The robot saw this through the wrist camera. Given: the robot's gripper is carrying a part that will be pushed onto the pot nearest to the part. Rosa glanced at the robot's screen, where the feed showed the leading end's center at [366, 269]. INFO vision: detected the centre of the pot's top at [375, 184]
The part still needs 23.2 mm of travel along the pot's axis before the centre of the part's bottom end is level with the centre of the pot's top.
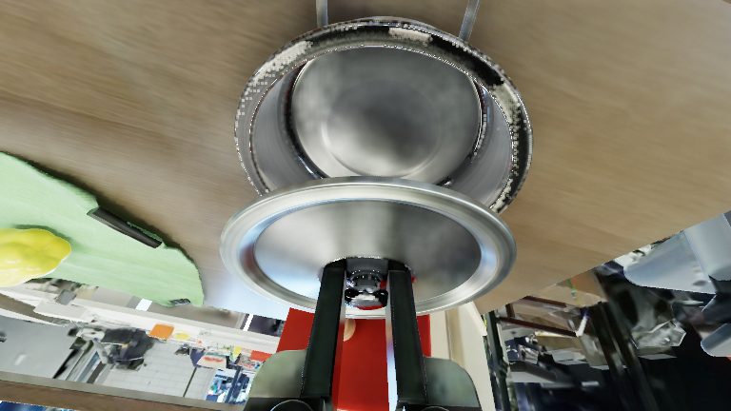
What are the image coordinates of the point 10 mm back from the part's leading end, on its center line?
[366, 295]
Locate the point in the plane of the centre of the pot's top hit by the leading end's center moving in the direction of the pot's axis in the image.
[372, 219]
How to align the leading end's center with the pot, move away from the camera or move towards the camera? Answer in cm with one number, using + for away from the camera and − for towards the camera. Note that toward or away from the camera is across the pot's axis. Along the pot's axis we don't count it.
-2.13
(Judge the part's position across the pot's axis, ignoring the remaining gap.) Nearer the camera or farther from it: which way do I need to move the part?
Nearer the camera.
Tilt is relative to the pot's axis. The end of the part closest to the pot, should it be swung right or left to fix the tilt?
It should be swung right.
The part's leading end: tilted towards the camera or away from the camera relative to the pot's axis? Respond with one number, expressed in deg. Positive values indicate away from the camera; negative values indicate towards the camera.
1
